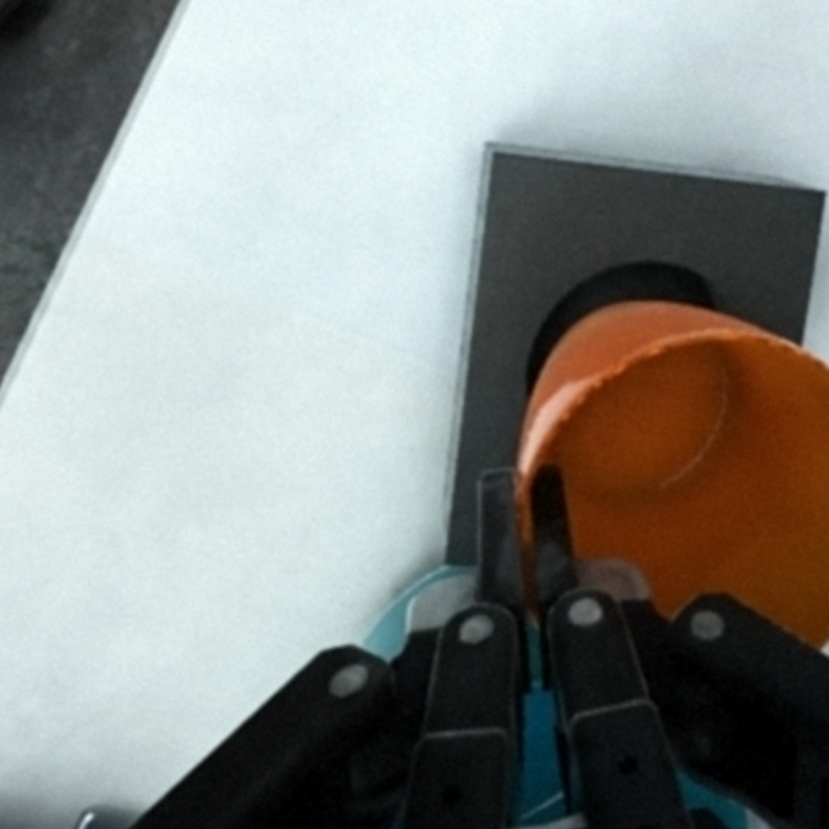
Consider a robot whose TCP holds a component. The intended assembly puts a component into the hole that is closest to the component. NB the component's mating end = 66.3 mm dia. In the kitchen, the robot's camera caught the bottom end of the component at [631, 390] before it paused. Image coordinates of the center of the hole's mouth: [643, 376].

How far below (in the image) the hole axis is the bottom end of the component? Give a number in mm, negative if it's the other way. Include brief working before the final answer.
Leading end at [631, 390], hole at [643, 376]
Gap along the axis ≈ 6.1 mm
Pushed straight in, it lands at [626, 383]
Its miss has a component of 6.0 px down in the image
Scale that way ≈ 3.36 px/mm
Offset = 6.0 / 3.36 = 1.8 mm
=> +1.8
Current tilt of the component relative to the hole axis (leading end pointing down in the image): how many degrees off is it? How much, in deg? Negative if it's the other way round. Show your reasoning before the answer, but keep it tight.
Leading end at [631, 390]
50 mm back along its center line: [677, 464]
If it were straight, that would be at [678, 464]
The difference has a component of 0.1 px up in the image
At about 4.19 px/mm, that's 0.1 / 4.19 = 0.0 mm
Its rear end leans asin(0.0 / 50) = 0° that way
=> 0
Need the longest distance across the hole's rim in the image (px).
236 px
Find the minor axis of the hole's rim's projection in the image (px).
216 px
